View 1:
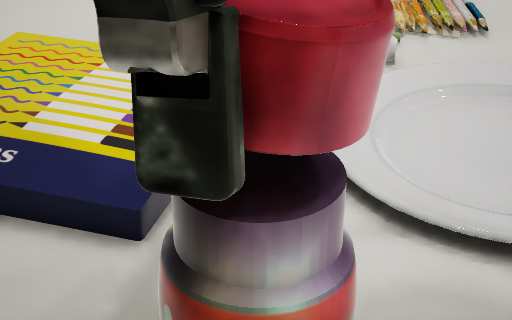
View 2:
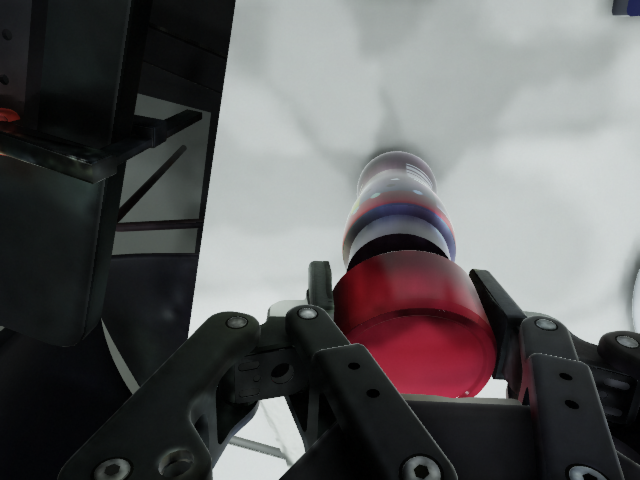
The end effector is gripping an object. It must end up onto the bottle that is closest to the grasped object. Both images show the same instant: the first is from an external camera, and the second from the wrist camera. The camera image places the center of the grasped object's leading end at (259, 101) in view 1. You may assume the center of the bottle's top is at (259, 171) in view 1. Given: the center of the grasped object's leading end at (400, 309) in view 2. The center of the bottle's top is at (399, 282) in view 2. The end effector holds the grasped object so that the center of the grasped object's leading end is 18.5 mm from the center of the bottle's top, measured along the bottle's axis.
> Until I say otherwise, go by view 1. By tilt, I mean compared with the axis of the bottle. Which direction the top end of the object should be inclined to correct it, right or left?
It should be inclined to the left.
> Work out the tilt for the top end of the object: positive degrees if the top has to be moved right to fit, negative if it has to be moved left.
-8.1°
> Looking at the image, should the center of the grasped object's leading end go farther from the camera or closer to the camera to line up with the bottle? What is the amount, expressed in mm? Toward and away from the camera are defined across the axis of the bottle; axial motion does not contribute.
0 mm
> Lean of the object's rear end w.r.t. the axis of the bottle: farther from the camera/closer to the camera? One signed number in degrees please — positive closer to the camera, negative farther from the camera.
-2.2
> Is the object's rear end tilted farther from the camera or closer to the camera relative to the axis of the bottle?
farther
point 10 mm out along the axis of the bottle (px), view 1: (259, 134)
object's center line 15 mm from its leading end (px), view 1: (270, 38)
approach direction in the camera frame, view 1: [-0.01, 0.87, 0.50]
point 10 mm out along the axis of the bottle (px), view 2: (400, 296)
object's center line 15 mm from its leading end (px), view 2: (406, 340)
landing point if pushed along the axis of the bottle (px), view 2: (399, 282)
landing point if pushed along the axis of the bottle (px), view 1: (258, 171)
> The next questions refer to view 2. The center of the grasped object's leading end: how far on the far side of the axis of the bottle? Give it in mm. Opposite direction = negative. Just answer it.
0
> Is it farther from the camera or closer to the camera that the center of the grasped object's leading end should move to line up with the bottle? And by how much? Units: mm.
0 mm
